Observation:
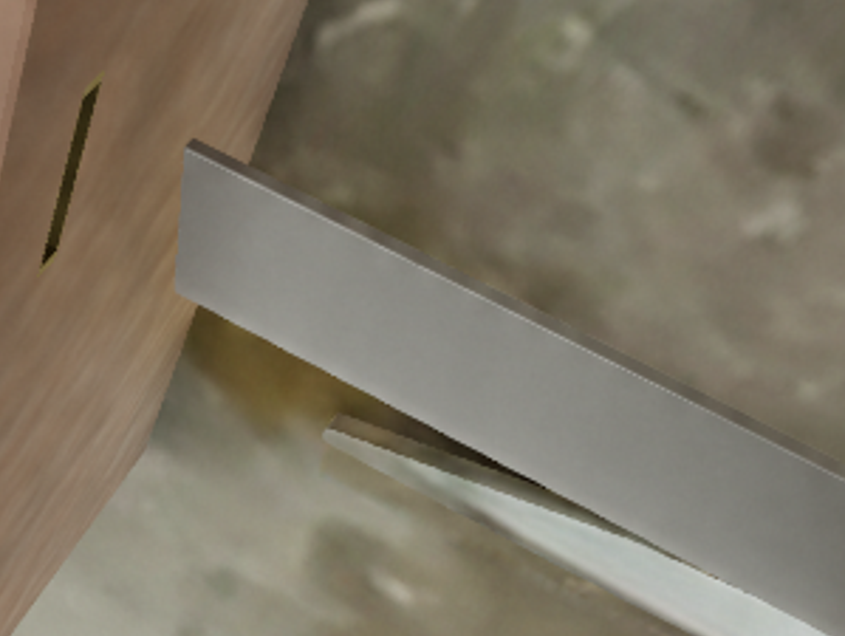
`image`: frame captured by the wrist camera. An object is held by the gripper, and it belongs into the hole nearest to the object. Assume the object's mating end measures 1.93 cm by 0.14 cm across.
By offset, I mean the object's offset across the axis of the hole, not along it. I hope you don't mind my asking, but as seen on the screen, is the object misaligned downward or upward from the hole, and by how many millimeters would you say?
Upward, 1.8 mm
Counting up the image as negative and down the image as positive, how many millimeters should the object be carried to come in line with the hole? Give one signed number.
+1.8 mm
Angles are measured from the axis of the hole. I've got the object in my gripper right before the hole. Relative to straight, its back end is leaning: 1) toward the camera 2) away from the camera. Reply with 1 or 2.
1
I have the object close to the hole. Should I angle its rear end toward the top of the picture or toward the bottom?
Bottom
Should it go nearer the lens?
Yes
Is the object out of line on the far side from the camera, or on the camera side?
On the far side from the camera, 5.5 mm.
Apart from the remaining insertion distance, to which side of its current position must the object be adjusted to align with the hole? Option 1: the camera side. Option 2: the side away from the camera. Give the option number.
1
